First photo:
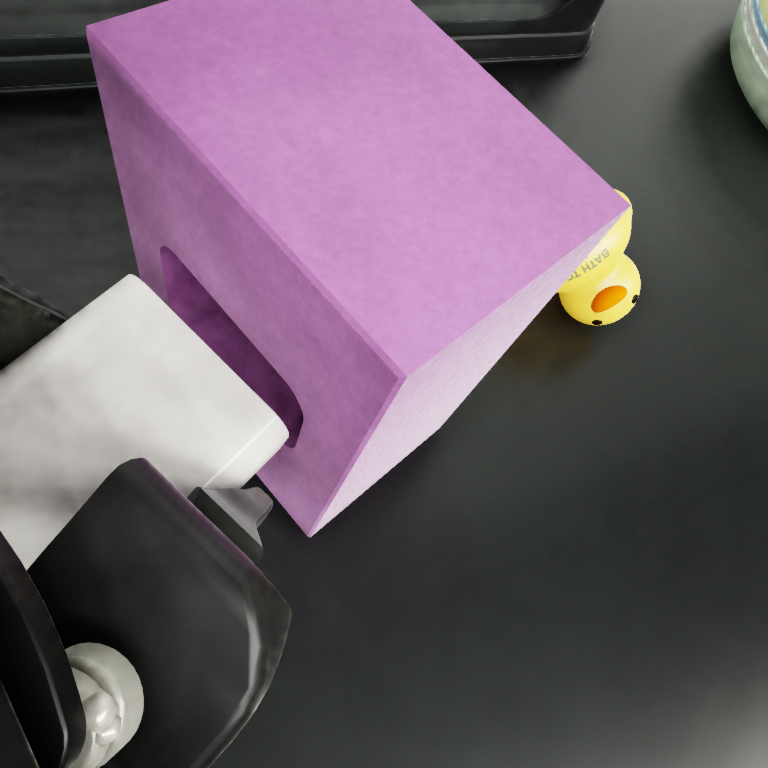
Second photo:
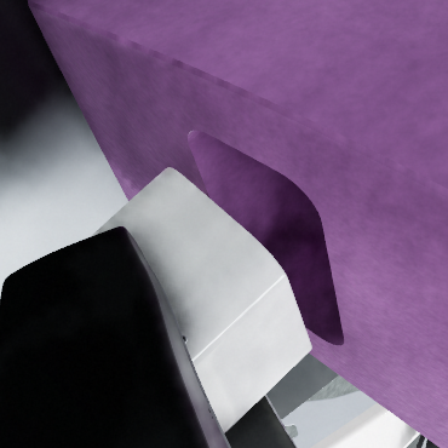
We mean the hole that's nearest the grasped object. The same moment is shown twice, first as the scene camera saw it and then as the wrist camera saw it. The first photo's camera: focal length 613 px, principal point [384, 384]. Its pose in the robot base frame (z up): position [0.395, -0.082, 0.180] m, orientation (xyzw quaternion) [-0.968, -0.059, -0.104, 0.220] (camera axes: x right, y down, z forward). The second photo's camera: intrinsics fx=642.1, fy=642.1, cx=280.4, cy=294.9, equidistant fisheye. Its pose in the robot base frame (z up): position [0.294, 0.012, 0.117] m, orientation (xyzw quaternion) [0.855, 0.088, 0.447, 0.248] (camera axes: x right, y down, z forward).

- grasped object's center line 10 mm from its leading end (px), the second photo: [205, 306]
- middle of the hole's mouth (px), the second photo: [271, 248]
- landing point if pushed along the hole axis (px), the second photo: [268, 247]
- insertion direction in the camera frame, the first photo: [0.72, -0.54, 0.44]
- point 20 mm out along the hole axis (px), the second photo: [189, 327]
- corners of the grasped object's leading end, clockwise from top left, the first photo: [125, 262], [294, 431], [277, 452], [138, 313]
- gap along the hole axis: 5 mm
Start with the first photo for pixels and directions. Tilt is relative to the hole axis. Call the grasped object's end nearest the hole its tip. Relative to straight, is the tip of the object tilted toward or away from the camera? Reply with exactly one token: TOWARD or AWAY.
TOWARD
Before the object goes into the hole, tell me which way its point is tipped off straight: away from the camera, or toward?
Toward
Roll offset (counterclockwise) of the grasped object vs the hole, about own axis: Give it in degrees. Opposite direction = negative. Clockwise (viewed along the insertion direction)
-9
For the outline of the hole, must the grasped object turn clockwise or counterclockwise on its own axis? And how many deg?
9 degrees counterclockwise
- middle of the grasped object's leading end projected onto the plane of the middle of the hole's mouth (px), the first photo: [229, 354]
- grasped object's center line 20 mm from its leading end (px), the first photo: [133, 431]
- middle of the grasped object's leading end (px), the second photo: [247, 266]
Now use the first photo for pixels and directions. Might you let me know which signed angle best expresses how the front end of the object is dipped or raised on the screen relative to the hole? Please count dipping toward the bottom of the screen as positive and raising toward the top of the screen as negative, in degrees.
-8°
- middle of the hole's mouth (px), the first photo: [229, 352]
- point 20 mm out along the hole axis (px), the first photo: [147, 403]
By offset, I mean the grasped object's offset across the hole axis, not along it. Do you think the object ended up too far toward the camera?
No
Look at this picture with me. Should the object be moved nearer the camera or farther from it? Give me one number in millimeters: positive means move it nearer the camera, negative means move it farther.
+1 mm
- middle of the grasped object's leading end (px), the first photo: [209, 367]
